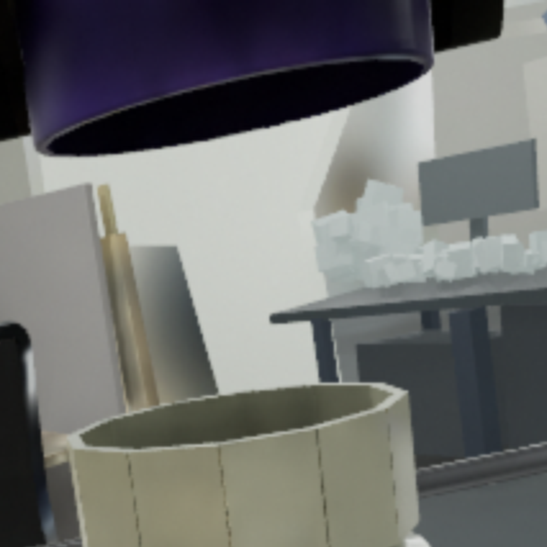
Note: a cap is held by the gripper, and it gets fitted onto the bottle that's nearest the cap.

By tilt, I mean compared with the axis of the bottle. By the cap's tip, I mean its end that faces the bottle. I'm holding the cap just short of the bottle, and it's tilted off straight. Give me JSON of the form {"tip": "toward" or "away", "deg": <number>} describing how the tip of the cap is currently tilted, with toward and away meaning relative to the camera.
{"tip": "toward", "deg": 5}
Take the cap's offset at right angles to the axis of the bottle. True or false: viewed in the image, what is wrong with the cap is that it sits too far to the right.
True
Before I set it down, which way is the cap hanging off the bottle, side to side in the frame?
Right
